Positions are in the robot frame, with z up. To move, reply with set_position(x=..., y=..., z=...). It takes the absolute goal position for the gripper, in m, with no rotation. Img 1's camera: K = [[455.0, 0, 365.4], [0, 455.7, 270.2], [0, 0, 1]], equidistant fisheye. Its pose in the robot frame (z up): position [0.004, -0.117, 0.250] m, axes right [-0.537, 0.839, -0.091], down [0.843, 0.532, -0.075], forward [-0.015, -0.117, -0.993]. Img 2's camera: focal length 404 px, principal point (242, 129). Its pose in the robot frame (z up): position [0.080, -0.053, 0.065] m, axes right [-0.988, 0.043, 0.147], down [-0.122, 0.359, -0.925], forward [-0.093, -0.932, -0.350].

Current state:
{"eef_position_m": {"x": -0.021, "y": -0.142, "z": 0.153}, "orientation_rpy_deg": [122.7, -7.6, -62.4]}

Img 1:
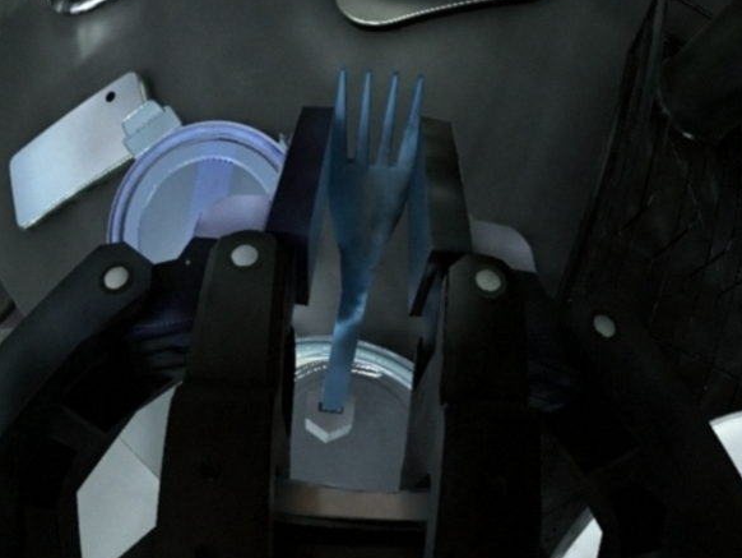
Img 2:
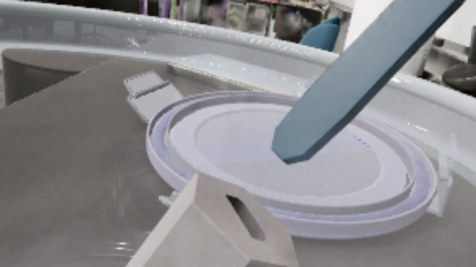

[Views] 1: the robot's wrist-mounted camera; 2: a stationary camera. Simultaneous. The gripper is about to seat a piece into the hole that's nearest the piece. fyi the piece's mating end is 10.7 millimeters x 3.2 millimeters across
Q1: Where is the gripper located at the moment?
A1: {"x": -0.021, "y": -0.142, "z": 0.153}
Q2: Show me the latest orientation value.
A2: [122.7, -7.6, -62.4]
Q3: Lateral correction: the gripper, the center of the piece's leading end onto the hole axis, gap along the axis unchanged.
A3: set_position(x=-0.024, y=-0.144, z=0.151)
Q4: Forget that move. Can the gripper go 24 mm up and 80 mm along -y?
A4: set_position(x=-0.021, y=-0.222, z=0.177)
